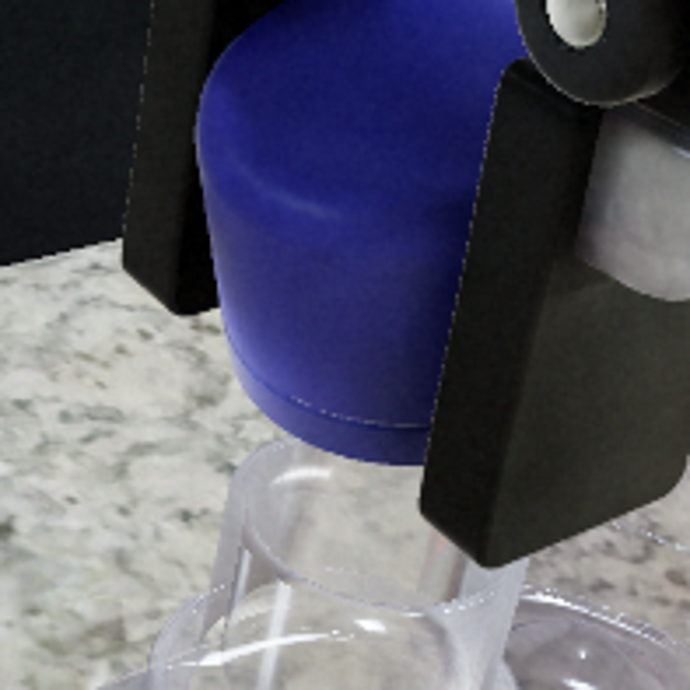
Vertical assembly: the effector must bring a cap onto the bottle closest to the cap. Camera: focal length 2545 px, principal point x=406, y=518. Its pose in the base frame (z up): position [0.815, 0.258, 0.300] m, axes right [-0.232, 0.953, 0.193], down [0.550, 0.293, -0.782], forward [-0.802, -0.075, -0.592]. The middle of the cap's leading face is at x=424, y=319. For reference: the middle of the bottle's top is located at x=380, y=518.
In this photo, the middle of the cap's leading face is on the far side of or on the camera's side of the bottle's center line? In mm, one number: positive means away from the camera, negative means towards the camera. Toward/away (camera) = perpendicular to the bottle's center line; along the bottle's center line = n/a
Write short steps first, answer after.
Bottom at x=424, y=319, bottle at x=380, y=518
Gap along the axis ≈ 19.8 mm
Pushed straight on, it lands at x=376, y=521
Its miss has a component of 3.4 px towards the camera
Scale that way ≈ 7.31 px/mm
Offset = 3.4 / 7.31 = 0.5 mm
Answer: -0.5
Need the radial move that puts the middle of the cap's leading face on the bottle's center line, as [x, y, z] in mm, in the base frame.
[-0.5, 0.2, 0.0]
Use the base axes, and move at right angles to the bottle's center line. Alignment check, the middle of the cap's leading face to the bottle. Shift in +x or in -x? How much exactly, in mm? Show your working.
Move right ≈ 0.3 mm, along [-0.11, 0.99, 0.00]
Move away from the camera ≈ 0.5 mm, along [-0.99, -0.11, 0.00]
x: 0.3 × -0.11 + 0.5 × -0.99 = -0.5 mm
Answer: -x, 0.5 mm
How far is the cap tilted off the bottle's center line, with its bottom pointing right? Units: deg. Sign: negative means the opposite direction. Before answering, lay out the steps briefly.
Bottom at x=424, y=319
20 mm back along its center line: x=406, y=120
If it were straight, that would be at x=479, y=89
The difference has a component of 63.5 px left
At about 14.01 px/mm, that's 63.5 / 14.01 = 4.5 mm
Its top leans asin(4.5 / 20) = 13° that way, so its bottom points right
Answer: 13
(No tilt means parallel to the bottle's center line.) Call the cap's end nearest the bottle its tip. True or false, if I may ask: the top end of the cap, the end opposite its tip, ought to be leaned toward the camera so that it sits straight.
False
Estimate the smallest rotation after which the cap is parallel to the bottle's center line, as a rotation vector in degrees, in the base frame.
[-12, -16, 0]
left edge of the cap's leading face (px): x=230, y=304
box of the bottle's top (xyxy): [227, 426, 531, 619]
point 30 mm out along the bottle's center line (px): x=456, y=203
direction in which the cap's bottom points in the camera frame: [0.07, 0.64, 0.76]
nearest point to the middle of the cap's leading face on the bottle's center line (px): x=428, y=316
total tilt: 20°
